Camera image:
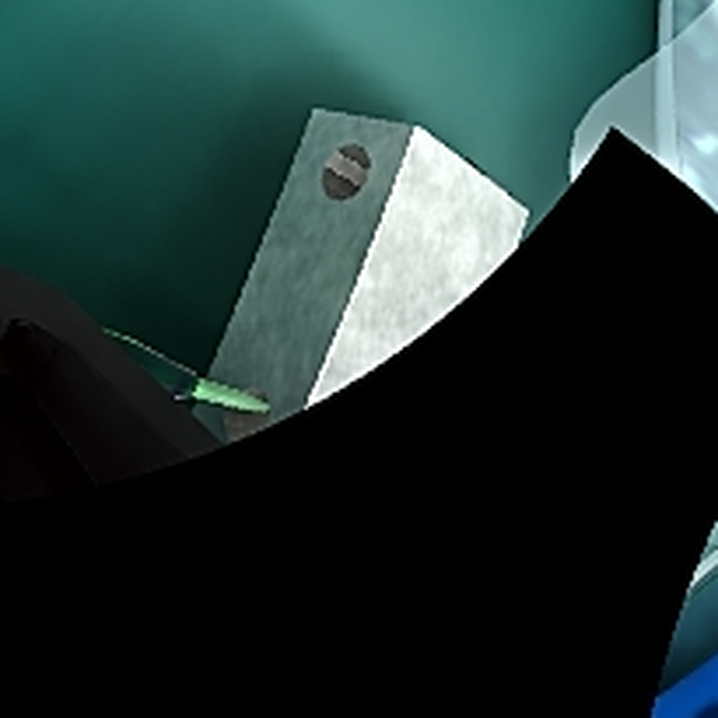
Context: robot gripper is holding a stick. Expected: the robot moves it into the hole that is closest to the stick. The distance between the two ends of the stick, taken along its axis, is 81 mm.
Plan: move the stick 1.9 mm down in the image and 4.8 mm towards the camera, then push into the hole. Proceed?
Not yet. That move goes the wrong way. Tilt the stick's rear end 3 degrees towards the camera, pivoting on its leading end. Shift the stick 1.9 mm down in the image and 4.8 mm away from the camera. Then guide it straight in.
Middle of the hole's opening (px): [246, 417]
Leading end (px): [265, 407]
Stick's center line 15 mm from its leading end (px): [175, 380]
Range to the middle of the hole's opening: 12.9 cm
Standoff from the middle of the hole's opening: 2.5 mm
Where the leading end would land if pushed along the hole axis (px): [278, 411]
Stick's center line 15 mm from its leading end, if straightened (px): [180, 379]
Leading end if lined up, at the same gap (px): [234, 413]
